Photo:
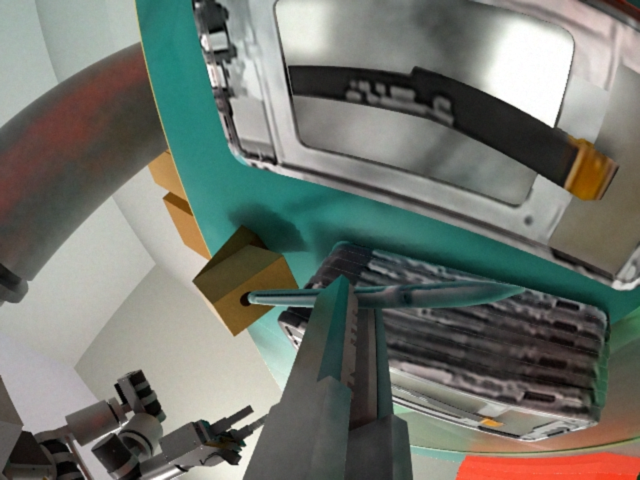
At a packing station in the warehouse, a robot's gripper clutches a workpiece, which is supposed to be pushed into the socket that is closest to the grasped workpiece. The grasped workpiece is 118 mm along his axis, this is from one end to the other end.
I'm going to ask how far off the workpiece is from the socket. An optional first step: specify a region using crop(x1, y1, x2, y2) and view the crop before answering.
crop(200, 250, 300, 350)
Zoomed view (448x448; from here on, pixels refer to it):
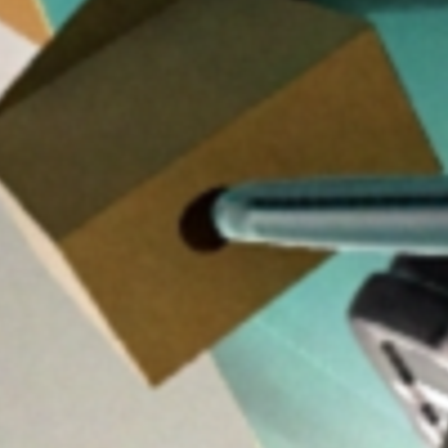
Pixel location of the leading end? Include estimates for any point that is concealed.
[232, 208]
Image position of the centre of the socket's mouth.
[210, 219]
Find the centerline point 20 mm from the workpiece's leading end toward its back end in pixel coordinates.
[331, 211]
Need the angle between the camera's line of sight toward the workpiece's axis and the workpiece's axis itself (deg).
30
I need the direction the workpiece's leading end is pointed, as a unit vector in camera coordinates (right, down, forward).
[-0.69, 0.15, 0.71]
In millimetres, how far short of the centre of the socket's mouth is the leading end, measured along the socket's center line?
10.2 mm
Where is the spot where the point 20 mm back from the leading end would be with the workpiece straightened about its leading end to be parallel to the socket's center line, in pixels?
[314, 263]
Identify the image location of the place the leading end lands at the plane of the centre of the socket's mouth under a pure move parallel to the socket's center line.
[197, 184]
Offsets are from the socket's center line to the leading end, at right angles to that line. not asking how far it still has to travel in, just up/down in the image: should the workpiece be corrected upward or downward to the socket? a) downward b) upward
a
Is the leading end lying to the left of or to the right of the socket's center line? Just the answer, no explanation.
left
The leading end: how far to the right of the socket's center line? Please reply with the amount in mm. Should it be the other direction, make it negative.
-1.3
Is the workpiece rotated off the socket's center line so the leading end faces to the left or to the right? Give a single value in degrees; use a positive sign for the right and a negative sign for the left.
-8
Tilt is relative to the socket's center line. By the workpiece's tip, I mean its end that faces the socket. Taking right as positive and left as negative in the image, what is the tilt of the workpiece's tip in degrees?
-8°
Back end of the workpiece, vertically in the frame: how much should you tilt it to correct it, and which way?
14°, down
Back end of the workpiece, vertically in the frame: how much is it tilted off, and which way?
14°, up
